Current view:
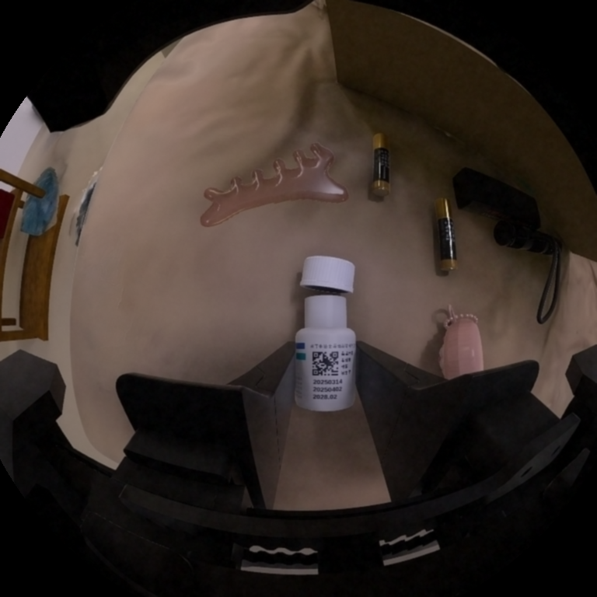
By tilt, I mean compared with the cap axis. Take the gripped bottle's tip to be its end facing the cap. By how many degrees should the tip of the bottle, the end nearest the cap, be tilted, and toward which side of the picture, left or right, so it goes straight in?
9° to the right
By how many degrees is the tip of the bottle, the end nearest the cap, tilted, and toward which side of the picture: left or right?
9° to the left
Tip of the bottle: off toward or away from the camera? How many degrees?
Away, 8°
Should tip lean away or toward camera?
toward
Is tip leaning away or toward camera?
away
